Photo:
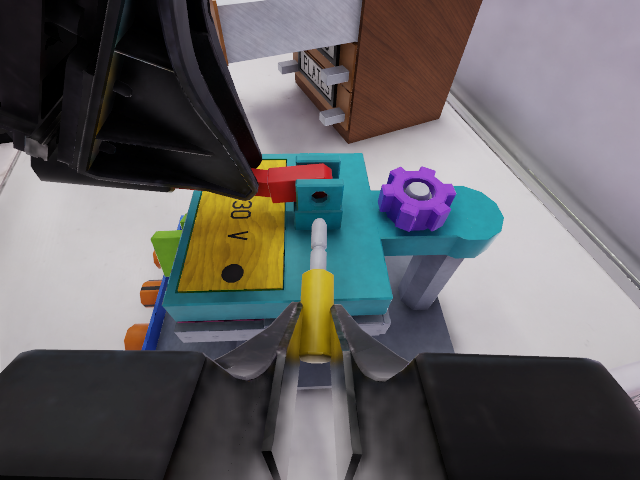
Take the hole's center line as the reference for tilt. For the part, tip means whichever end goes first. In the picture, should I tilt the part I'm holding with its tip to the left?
Yes

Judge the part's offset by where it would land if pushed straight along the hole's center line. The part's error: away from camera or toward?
Toward the camera.

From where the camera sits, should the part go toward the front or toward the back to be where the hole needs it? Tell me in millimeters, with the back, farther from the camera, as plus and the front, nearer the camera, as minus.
+4.6 mm

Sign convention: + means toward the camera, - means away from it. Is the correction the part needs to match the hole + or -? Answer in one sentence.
The correction is -.

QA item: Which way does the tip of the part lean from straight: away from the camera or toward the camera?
The tip leans 3° toward the camera.
